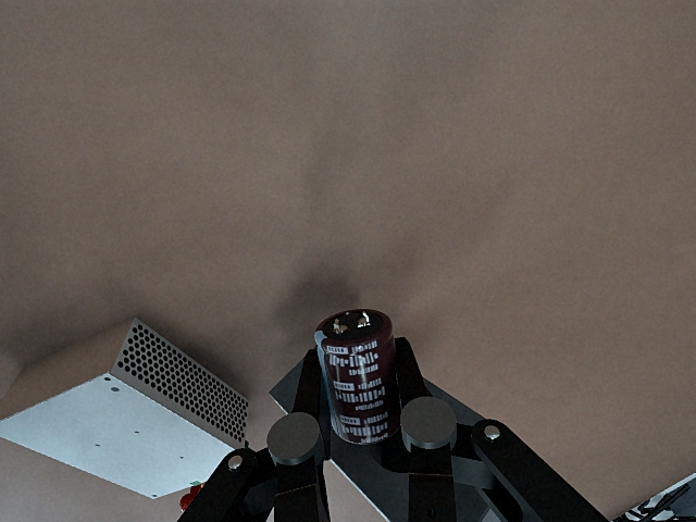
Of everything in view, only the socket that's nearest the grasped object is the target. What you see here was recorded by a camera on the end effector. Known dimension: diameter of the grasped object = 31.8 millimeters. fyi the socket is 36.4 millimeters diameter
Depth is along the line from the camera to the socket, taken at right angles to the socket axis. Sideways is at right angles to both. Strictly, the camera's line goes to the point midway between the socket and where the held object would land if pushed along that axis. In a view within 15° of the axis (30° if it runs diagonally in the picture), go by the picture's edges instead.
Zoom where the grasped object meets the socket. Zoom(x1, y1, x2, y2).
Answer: zoom(290, 262, 550, 522)
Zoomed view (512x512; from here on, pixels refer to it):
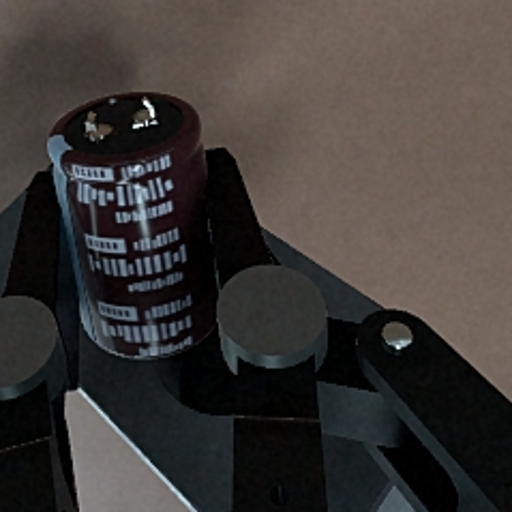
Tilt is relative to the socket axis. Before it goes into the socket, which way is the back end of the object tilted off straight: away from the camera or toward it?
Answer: The back end is tilted 18° away from the camera.
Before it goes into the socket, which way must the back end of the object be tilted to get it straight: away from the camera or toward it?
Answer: The back end must be tilted 18° toward the camera.
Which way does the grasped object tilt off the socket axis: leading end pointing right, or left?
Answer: left
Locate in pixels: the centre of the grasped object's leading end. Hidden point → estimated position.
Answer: (152, 308)
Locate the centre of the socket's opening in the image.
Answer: (223, 334)
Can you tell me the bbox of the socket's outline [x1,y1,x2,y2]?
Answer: [149, 263, 300, 415]
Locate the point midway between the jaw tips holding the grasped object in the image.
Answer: (136, 197)
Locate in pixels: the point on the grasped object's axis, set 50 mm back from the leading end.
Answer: (120, 106)
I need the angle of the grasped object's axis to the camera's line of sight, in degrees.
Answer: 51 degrees
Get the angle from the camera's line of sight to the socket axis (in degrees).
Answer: 27 degrees
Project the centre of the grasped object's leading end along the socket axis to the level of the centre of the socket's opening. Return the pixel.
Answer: (177, 349)
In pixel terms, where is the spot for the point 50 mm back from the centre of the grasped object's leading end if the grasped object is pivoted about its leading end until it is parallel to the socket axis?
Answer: (74, 181)
